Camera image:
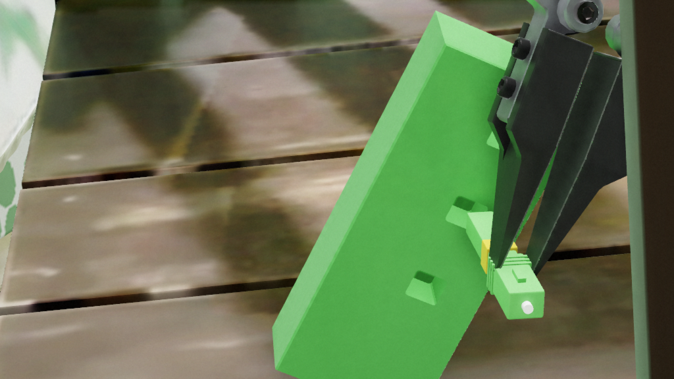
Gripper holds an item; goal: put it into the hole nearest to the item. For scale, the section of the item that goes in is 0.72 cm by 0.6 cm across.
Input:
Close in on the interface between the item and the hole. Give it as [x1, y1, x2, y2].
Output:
[400, 170, 530, 300]
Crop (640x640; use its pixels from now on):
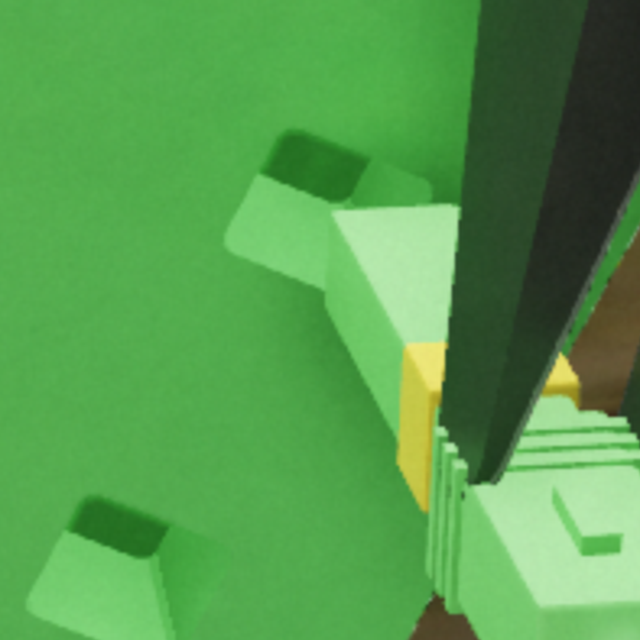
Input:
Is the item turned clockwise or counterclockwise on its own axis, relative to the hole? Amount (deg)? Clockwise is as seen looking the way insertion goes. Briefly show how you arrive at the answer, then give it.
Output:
Across its leading end, its midline runs from (324, 258) to (457, 251)
Matched to the hole, that would run from (331, 232) to (450, 277)
So it's rolled about 24° counterclockwise
So: 24° counterclockwise
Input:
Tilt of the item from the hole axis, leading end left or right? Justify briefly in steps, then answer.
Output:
Leading end at (390, 255)
30 mm back along its center line: (525, 494)
If it were straight, that would be at (464, 518)
The difference has a component of 64.8 px right
At about 19.99 px/mm, that's 64.8 / 19.99 = 3.2 mm
Its tail end leans asin(3.2 / 30) = 6° that way, so its leading end points left
So: left
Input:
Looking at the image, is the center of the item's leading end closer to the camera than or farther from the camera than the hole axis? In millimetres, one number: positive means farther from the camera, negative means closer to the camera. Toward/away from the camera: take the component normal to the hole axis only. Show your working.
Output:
Leading end at (390, 255), hole at (328, 216)
Gap along the axis ≈ 2.4 mm
Pushed straight in, it lands at (385, 235)
Its miss has a component of 33.4 px farther from the camera
Scale that way ≈ 16.78 px/mm
Offset = 33.4 / 16.78 = 2.0 mm
So: 2.0
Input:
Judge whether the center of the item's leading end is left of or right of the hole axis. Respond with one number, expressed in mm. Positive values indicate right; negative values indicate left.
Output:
2.6
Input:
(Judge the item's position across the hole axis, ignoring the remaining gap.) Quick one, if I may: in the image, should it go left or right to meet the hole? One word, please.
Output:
left
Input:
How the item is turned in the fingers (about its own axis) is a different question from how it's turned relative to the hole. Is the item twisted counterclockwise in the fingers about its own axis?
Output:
yes
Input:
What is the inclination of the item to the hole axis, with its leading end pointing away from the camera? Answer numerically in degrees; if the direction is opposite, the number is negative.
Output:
1
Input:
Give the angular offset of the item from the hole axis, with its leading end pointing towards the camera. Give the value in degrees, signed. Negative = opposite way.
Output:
-1
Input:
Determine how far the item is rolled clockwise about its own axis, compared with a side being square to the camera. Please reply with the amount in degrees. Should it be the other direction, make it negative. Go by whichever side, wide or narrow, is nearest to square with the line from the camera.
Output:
29
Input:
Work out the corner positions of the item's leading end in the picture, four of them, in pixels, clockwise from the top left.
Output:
(326, 206), (460, 199), (454, 303), (321, 310)
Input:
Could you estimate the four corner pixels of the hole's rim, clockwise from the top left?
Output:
(285, 123), (439, 185), (371, 308), (217, 247)
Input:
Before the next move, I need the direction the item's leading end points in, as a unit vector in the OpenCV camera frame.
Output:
[-0.16, -0.39, 0.91]
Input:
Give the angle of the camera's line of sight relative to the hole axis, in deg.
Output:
27
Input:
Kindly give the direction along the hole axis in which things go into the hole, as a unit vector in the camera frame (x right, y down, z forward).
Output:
[-0.06, -0.43, 0.90]
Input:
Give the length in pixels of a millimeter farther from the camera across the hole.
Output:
16.8
